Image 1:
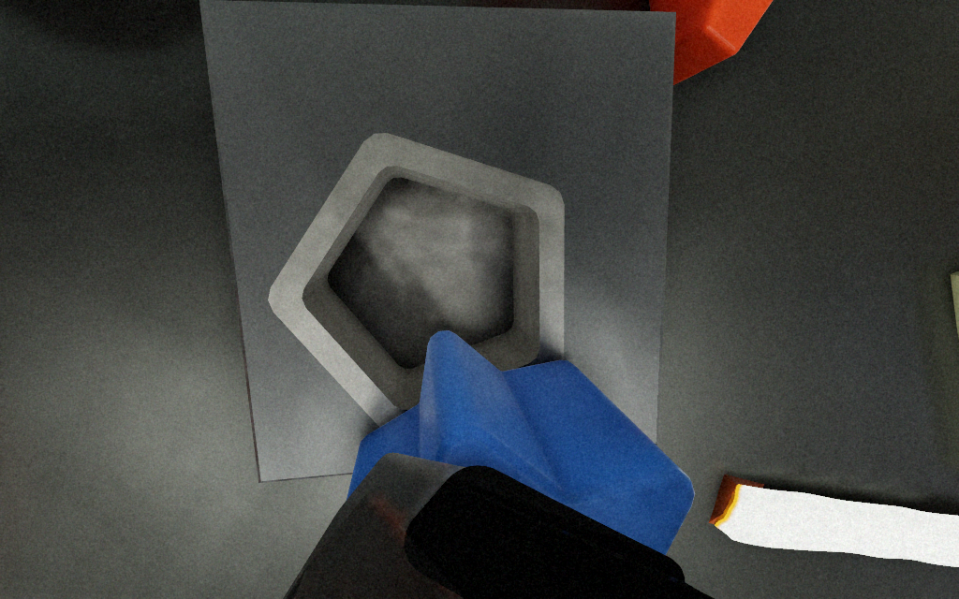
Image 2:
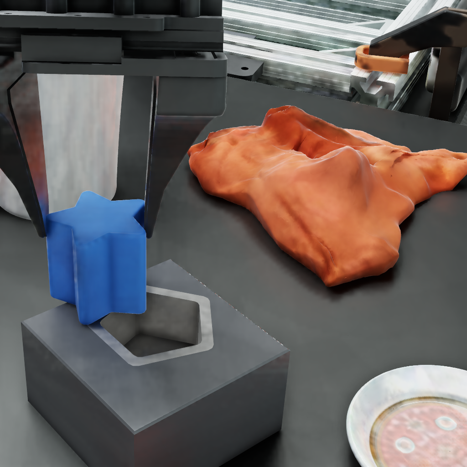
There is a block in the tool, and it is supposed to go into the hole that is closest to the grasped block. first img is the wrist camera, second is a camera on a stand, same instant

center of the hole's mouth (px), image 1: [435, 291]
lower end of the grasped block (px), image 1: [480, 436]
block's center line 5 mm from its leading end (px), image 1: [483, 449]
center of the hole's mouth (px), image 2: [155, 322]
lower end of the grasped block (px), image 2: [102, 294]
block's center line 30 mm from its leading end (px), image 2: [100, 236]
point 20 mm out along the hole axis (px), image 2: [155, 283]
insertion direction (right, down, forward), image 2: [-0.05, 0.84, 0.55]
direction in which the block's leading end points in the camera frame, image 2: [-0.05, 0.84, 0.54]
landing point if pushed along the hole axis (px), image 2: [102, 295]
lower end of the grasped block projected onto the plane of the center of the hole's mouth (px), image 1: [479, 435]

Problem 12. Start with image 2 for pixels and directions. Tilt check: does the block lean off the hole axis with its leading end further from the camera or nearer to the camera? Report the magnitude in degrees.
nearer, 1°

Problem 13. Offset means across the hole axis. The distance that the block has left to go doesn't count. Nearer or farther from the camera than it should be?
farther

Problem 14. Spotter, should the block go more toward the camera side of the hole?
Yes

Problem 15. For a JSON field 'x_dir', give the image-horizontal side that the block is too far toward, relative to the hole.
left

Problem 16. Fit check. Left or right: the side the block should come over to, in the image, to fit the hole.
Right
